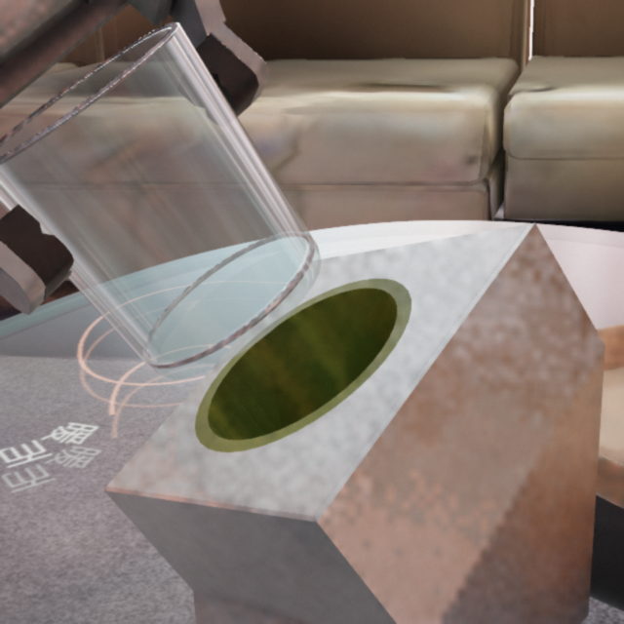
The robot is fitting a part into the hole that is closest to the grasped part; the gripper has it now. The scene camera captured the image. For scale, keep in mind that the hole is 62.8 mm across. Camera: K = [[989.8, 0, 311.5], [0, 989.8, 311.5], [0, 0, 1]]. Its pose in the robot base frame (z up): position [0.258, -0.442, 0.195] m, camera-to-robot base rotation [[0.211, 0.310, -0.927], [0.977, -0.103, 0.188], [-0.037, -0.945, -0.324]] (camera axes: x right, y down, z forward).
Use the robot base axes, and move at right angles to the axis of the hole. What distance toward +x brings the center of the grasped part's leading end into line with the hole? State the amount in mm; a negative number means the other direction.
-1
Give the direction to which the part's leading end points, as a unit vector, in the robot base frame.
[-0.01, 0.52, -0.85]
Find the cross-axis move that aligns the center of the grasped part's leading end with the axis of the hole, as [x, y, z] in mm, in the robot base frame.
[-0.9, 5.0, 3.0]
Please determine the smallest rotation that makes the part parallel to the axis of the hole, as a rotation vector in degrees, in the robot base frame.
[0, 0, 0]
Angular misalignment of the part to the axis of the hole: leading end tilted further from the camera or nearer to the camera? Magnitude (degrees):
0°
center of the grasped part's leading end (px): [237, 310]
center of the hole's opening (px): [300, 359]
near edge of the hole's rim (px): [331, 399]
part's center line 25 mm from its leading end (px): [183, 238]
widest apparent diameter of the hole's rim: 224 px
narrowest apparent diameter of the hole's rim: 91 px
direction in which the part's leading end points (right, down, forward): [0.54, 0.75, 0.38]
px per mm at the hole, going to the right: 3.6
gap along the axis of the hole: 23 mm
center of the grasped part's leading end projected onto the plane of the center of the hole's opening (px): [283, 372]
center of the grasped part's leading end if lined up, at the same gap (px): [254, 297]
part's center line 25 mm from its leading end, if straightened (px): [183, 238]
